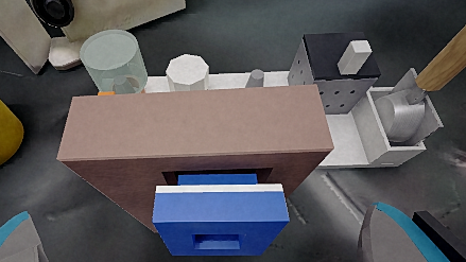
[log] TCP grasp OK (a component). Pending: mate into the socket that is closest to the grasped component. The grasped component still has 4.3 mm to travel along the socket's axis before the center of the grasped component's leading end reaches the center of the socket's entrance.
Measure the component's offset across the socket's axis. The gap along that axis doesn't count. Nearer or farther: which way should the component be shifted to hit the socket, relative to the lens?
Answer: Farther
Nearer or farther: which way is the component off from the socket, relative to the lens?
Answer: Nearer
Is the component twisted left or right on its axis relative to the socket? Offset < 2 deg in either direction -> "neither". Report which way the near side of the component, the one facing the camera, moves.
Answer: neither
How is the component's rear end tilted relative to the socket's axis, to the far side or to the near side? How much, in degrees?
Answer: near side, 9 deg
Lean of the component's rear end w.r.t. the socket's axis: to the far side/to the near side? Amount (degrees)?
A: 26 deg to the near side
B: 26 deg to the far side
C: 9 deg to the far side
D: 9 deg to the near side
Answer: D
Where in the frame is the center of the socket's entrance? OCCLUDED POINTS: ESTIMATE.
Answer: (215,190)
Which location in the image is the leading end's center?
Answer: (216,193)
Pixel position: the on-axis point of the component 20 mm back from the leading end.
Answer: (217,235)
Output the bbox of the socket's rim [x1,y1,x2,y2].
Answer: [161, 167, 273, 205]
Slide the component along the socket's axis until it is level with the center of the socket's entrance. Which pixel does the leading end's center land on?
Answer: (215,184)
